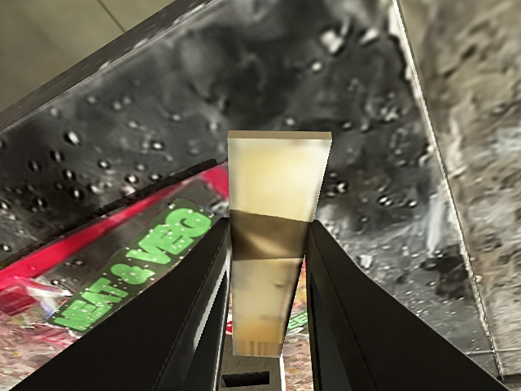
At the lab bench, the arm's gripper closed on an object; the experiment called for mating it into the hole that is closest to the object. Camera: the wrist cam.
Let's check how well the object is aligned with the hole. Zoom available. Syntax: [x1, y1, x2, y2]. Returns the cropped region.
[160, 171, 380, 391]
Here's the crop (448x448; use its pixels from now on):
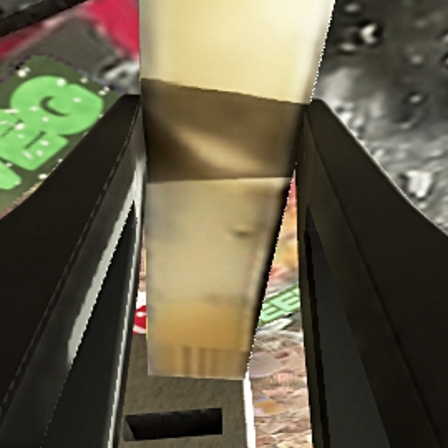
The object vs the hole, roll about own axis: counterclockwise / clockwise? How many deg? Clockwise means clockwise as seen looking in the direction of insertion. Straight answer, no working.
5° clockwise
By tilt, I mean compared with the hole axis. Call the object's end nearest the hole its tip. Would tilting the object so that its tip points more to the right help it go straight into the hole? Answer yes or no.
yes
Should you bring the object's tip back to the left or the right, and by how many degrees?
The right, 7°
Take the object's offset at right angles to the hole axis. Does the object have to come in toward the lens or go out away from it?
out
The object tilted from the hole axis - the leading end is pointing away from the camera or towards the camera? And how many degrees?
6° away
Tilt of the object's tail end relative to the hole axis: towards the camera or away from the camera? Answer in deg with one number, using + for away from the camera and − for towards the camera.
-6
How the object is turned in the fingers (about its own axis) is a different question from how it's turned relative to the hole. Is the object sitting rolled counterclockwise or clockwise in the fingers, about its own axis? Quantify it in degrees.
1° clockwise
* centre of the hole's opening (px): (172, 424)
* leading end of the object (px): (196, 372)
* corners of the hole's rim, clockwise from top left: (123, 415), (221, 407), (223, 434), (123, 442)
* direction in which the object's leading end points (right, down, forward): [-0.04, 0.66, 0.75]
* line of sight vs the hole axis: 22°
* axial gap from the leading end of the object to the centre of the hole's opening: 34 mm
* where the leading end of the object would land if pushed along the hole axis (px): (212, 428)
